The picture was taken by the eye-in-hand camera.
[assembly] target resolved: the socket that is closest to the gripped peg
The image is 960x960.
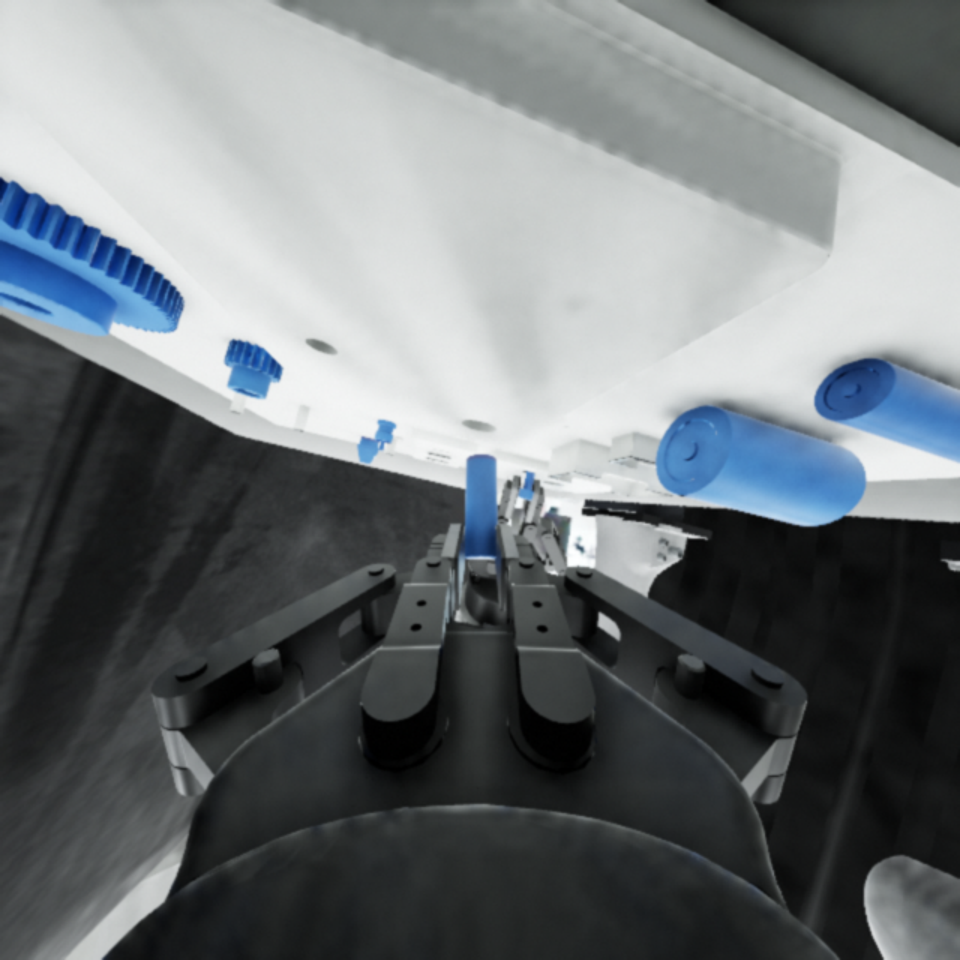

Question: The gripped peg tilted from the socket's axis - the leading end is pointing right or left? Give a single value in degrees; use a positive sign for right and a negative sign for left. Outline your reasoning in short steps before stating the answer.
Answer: Leading end at [481, 459]
50 mm back along its center line: [481, 557]
If it were straight, that would be at [461, 555]
The difference has a component of 18.7 px right
At about 2.04 px/mm, that's 18.7 / 2.04 = 9.2 mm
Its tail end leans asin(9.2 / 50) = 11° that way, so its leading end points left
Answer: -11

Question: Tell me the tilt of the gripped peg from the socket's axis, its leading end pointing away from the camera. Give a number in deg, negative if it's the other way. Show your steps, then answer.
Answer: If it were straight, the gripped peg would be seen about 81° from end-on
It's seen about 69° from end-on
Its tail end leans 81 - 69 = 12° toward the camera, so its leading end points away from the camera
Answer: 12

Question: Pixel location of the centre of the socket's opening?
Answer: [479, 426]

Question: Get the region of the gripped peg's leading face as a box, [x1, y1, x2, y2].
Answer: [466, 453, 496, 464]

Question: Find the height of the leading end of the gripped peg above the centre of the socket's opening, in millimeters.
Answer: 12.1 mm

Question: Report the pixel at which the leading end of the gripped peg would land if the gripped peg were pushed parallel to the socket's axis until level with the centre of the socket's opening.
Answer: [485, 436]
